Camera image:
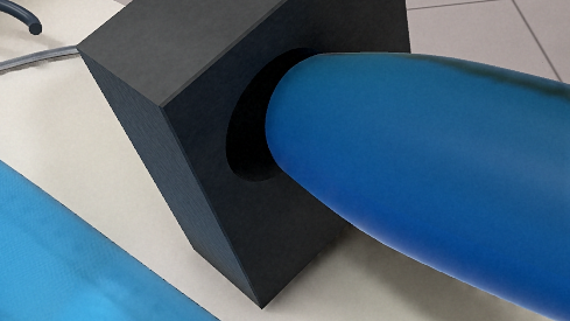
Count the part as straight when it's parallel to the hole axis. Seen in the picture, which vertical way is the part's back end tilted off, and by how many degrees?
Up, 8.4°
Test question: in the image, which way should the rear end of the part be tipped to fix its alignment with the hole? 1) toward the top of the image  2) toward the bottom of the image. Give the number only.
2
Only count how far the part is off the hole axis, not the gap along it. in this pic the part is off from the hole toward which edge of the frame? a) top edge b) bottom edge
a
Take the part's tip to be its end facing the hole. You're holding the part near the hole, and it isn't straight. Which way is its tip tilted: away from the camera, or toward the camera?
away
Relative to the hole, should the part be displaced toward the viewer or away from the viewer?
Toward the viewer
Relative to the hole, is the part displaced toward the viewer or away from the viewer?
Away from the viewer
